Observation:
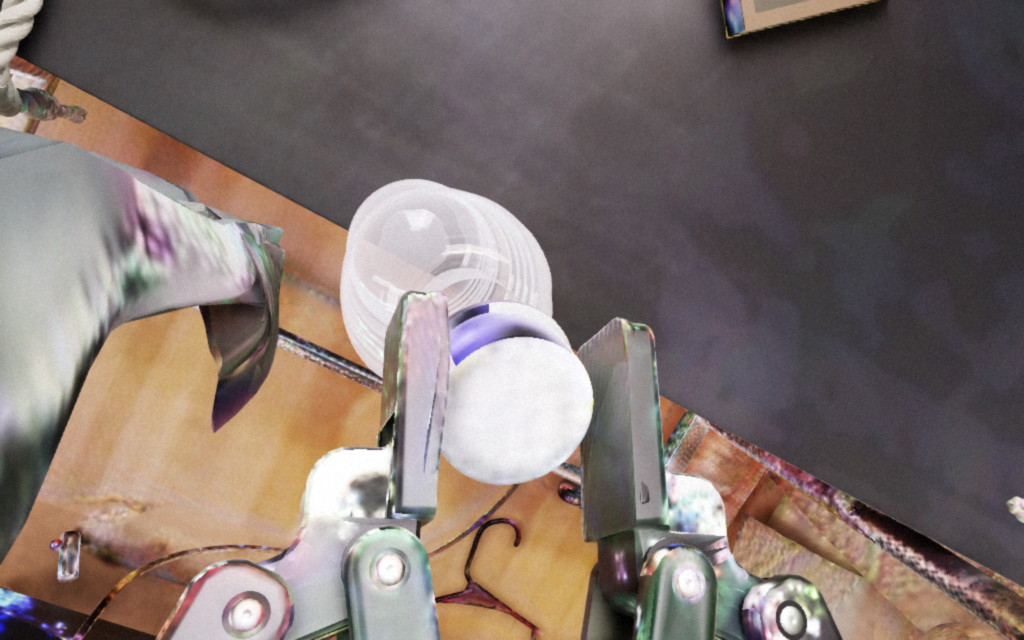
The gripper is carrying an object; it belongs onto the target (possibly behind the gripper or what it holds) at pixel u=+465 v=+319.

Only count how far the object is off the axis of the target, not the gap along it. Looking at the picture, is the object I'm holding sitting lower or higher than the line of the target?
lower

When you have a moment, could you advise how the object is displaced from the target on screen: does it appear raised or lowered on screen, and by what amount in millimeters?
Lowered, 3 mm

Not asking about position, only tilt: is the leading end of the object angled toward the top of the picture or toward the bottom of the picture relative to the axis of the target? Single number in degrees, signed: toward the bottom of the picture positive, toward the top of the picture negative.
-9

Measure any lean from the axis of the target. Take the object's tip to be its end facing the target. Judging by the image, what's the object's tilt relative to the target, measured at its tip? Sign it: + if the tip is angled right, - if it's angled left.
-2°

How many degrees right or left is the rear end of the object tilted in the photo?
2° right.
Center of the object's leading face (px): [494, 374]
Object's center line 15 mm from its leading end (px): [511, 408]
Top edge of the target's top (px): [464, 245]
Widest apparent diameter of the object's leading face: 161 px
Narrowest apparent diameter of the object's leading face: 142 px
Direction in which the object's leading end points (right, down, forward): [-0.23, -0.34, 0.91]

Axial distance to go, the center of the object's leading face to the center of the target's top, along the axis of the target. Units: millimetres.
Unclear when looking along the axis: probably 38 to 57 mm. A look from the side would help.
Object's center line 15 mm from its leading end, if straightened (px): [509, 396]
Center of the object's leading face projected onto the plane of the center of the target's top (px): [466, 331]
